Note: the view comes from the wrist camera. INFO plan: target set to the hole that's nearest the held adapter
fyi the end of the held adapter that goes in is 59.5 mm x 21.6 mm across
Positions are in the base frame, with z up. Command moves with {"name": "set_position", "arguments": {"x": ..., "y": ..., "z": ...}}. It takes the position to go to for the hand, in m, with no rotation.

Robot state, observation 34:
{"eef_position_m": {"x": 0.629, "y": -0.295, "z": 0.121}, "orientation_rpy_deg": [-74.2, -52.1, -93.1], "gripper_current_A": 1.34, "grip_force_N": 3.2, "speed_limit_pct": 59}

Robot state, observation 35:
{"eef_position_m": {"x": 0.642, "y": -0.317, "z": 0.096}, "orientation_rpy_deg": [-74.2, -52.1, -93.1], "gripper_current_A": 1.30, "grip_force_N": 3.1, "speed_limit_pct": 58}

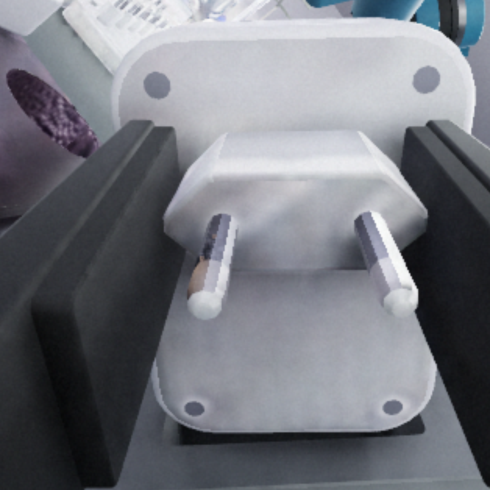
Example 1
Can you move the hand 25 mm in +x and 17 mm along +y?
{"name": "set_position", "arguments": {"x": 0.667, "y": -0.300, "z": 0.096}}
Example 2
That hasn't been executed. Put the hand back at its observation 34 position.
{"name": "set_position", "arguments": {"x": 0.629, "y": -0.295, "z": 0.121}}
